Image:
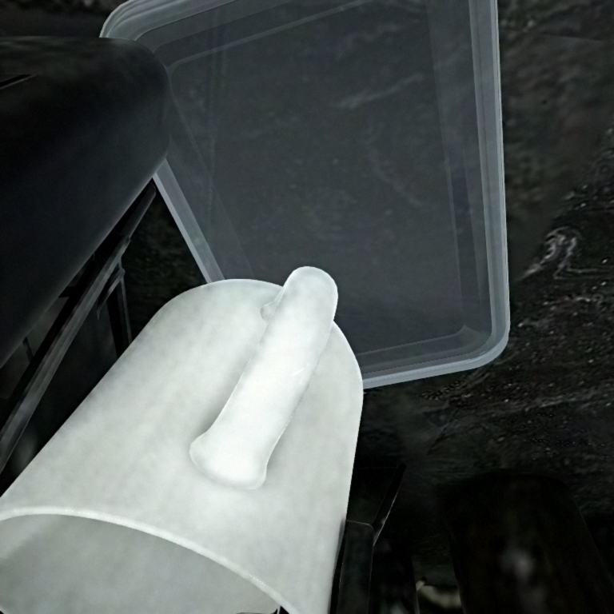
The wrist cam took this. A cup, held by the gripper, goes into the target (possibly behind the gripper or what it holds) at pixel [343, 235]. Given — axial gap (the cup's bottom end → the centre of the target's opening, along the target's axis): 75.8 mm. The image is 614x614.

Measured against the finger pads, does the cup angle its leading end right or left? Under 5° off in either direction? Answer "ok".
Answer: ok
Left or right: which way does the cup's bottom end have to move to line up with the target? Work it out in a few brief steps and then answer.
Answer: Leading end at (259, 360), target at (343, 235)
Gap along the axis ≈ 75.8 mm
Pushed straight in, it lands at (272, 246)
Its miss has a component of 70.7 px left
Scale that way ≈ 2.12 px/mm
Offset = 70.7 / 2.12 = 33.3 mm
So: right
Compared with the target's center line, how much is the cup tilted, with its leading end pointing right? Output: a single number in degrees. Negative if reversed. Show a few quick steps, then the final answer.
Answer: Leading end at (259, 360)
50 mm back along its center line: (209, 476)
If it were straight, that would be at (245, 489)
The difference has a component of 34.8 px left
At about 3.61 px/mm, that's 34.8 / 3.61 = 9.6 mm
Its rear end leans asin(9.6 / 50) = 11° that way, so its leading end points right
So: 11
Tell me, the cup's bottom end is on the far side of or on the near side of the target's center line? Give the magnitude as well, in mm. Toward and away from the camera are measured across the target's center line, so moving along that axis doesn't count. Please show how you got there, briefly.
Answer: Leading end at (259, 360), target at (343, 235)
Gap along the axis ≈ 75.8 mm
Pushed straight in, it lands at (272, 246)
Its miss has a component of 10.8 px to the far side
Scale that way ≈ 1.82 px/mm
Offset = 10.8 / 1.82 = 5.9 mm
So: 5.9 mm to the far side
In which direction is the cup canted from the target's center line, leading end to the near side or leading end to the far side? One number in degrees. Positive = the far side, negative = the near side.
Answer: 5
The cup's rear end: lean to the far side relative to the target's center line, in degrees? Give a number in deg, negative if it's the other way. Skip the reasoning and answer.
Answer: -5
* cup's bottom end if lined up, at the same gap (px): (354, 349)
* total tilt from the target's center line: 12°
